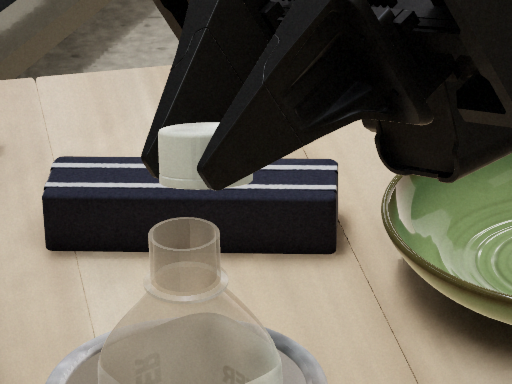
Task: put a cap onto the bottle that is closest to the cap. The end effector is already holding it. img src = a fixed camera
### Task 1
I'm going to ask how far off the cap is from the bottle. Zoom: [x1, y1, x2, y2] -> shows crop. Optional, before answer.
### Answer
[80, 50, 300, 270]
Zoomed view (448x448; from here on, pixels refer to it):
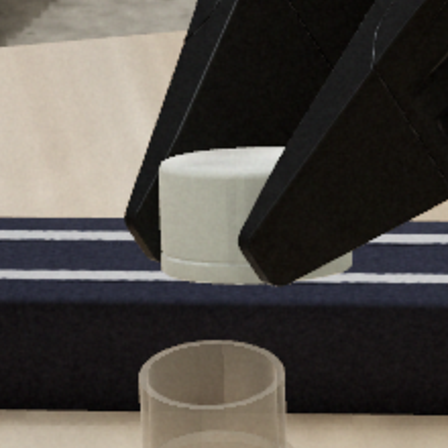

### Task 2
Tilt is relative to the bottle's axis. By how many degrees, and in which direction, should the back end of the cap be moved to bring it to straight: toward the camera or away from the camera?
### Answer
18°, toward the camera

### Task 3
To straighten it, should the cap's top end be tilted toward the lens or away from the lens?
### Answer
Toward the lens, 18 degrees.

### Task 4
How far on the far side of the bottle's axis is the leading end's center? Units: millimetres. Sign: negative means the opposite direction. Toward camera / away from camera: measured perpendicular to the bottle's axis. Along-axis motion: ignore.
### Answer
7.3
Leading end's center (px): (256, 269)
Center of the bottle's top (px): (211, 373)
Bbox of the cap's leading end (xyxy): [162, 254, 351, 284]
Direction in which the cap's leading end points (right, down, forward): [0.03, 0.99, 0.16]
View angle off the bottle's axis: 62°
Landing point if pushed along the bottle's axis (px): (259, 352)
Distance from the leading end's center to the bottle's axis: 11.1 mm
